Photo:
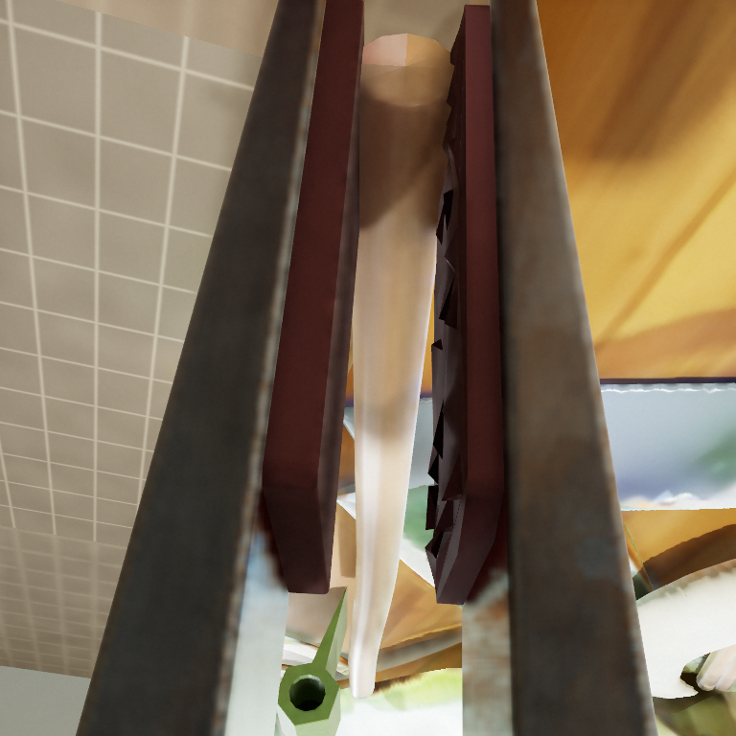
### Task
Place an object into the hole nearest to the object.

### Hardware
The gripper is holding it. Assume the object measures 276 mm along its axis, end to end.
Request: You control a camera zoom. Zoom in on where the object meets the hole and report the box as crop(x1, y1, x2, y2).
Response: crop(240, 506, 470, 736)
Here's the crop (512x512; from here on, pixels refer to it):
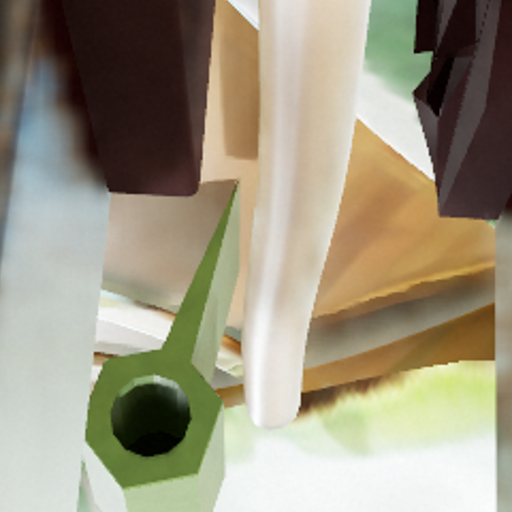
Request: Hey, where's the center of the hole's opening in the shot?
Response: (150, 415)
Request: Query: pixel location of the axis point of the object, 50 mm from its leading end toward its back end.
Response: (276, 336)
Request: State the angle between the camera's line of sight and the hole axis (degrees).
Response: 15°
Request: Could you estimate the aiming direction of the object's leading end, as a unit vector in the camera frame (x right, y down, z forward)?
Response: [-0.02, 0.51, 0.86]
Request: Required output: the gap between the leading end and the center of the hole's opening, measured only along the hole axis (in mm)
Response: 23.4 mm
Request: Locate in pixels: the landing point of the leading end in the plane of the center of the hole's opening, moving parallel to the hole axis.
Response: (270, 439)
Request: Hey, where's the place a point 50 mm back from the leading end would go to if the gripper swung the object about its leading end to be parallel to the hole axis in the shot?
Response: (277, 301)
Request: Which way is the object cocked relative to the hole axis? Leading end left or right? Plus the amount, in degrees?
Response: 0°
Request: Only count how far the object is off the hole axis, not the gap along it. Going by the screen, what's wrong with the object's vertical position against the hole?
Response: It's low
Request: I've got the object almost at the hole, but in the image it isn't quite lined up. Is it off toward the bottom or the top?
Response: bottom
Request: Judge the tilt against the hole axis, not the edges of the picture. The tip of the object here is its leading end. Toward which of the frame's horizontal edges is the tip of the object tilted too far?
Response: Toward the top edge
